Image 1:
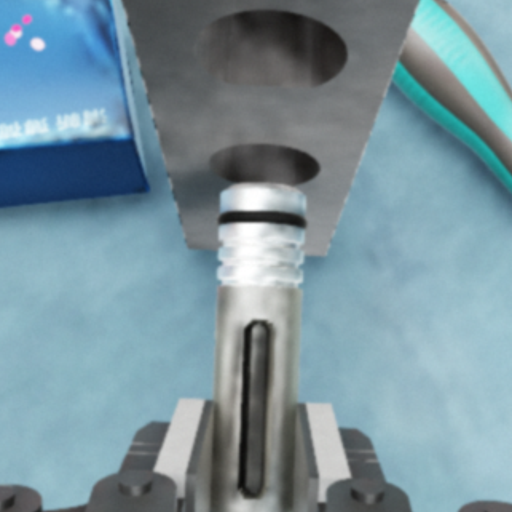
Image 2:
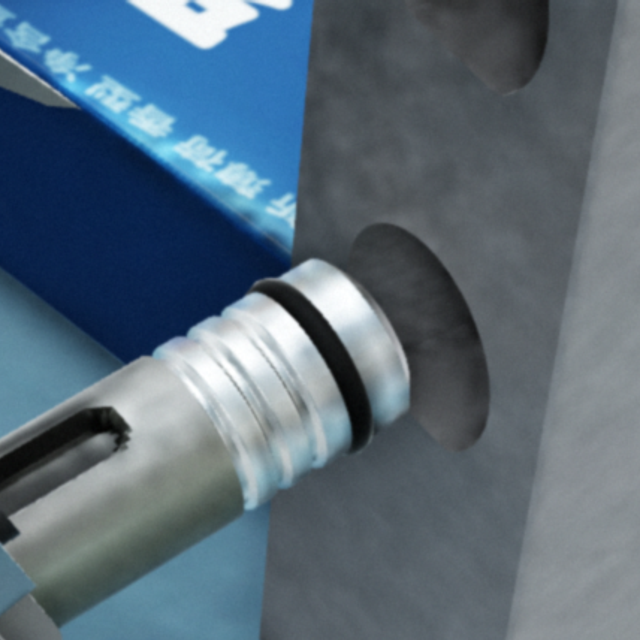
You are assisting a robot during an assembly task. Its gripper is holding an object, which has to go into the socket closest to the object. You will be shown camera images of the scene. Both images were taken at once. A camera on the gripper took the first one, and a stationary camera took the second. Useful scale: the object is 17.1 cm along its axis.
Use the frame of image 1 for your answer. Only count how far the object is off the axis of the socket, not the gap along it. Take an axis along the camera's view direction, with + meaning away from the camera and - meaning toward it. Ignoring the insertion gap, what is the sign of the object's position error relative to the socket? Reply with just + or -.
-

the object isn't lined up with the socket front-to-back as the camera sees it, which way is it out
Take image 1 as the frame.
forward, toward the camera

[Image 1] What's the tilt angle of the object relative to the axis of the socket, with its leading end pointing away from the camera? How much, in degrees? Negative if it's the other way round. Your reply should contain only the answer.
-10.6

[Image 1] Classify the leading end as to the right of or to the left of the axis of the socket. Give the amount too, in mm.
0 mm

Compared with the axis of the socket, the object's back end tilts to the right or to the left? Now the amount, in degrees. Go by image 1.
right, 0.7 degrees

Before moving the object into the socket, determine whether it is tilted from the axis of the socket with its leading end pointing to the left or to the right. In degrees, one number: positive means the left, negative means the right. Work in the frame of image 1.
0.7
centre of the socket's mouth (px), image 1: [264, 167]
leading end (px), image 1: [263, 188]
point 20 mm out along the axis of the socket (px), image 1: [259, 259]
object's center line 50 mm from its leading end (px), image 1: [254, 435]
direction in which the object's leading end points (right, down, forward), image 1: [0.04, -1.00, 0.02]
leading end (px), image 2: [367, 332]
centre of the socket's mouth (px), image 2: [416, 338]
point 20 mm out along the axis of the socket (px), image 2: [243, 413]
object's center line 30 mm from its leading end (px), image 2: [100, 491]
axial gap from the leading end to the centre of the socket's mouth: 6 mm
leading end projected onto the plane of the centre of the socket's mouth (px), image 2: [420, 309]
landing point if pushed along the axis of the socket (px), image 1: [265, 159]

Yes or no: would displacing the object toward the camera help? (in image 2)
No
